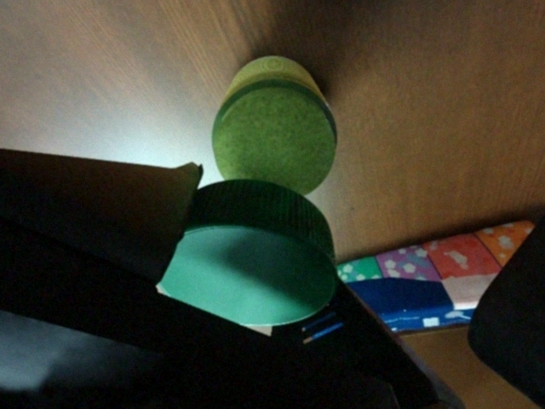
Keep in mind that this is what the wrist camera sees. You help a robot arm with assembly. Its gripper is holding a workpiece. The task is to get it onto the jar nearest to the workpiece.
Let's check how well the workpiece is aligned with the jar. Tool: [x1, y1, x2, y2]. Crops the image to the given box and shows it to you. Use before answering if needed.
[160, 60, 470, 370]
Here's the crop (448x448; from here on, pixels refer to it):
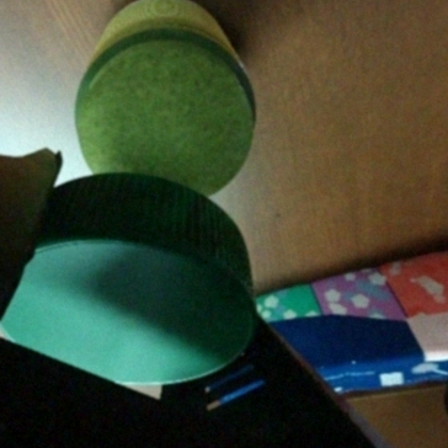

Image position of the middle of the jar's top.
[166, 143]

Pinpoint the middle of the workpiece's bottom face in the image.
[132, 266]

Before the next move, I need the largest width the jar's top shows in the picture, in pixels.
177

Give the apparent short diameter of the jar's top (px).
158

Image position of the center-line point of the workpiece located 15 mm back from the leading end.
[125, 311]

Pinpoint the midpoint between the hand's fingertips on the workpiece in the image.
[129, 228]

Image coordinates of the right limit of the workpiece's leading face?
[245, 275]

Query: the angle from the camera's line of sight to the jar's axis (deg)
30

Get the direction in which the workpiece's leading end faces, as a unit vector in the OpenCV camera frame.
[0.05, -0.64, 0.77]

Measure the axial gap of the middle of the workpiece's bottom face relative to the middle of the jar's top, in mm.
36.9

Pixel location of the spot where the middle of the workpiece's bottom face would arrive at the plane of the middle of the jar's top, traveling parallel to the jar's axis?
[139, 189]

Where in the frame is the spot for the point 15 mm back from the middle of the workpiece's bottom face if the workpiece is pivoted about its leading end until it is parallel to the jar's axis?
[128, 312]

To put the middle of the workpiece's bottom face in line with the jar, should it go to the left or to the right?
right

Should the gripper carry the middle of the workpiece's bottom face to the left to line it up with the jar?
no

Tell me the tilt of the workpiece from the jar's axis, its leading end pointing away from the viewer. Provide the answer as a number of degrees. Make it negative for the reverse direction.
1

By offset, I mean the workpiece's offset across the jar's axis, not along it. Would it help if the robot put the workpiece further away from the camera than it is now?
No
